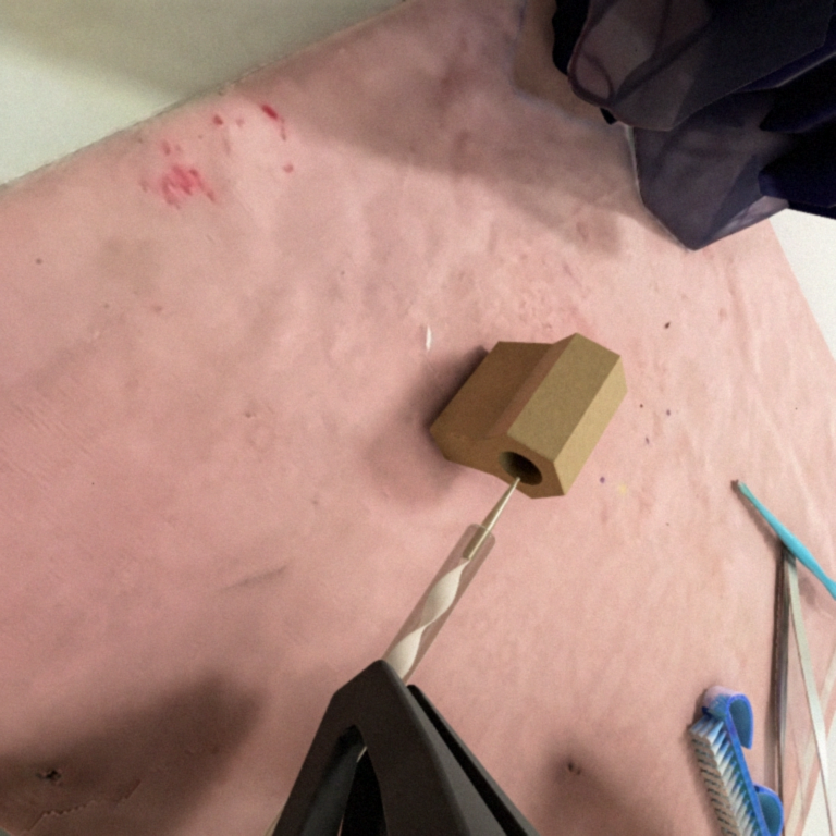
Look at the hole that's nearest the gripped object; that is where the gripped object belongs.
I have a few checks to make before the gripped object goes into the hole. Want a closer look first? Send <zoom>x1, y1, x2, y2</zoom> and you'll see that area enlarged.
<zoom>450, 400, 630, 580</zoom>
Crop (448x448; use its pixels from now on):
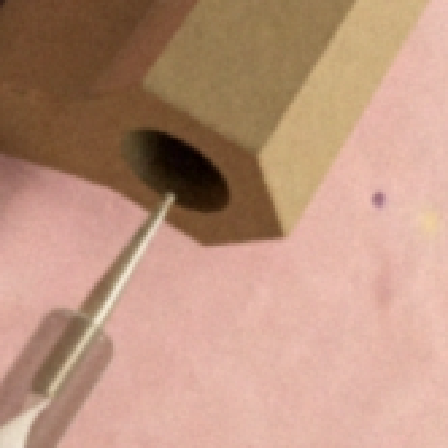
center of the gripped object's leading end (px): (171, 192)
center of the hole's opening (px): (174, 170)
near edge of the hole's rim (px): (190, 145)
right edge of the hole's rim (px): (227, 205)
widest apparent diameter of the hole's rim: 125 px
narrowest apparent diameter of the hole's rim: 58 px
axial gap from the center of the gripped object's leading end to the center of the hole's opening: 4.9 mm
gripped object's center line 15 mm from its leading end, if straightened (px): (96, 308)
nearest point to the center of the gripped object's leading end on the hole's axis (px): (151, 205)
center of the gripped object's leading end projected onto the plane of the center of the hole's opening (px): (195, 157)
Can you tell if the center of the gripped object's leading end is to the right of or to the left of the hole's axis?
right
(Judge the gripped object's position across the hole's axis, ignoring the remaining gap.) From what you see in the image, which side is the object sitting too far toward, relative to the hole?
The right
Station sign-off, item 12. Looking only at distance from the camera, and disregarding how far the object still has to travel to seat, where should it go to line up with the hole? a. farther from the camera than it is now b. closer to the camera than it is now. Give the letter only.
a
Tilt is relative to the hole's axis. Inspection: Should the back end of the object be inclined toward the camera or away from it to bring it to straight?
The back end should be inclined 5.8° toward the camera.
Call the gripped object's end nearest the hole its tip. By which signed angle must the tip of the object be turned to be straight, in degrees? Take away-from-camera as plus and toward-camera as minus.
+5.8°
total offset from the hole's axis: 5.1 mm
